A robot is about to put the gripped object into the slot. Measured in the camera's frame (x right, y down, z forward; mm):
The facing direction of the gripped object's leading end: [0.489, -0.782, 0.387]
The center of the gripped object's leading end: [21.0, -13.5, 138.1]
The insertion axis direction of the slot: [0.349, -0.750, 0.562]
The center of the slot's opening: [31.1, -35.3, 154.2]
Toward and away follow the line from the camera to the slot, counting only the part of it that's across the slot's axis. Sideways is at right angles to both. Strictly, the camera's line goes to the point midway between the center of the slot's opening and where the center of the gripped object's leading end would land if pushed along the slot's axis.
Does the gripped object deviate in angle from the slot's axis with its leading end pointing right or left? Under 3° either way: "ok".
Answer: Right
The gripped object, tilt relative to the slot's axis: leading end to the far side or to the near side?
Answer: Near side
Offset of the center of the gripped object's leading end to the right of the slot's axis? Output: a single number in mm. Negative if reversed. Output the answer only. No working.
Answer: 0
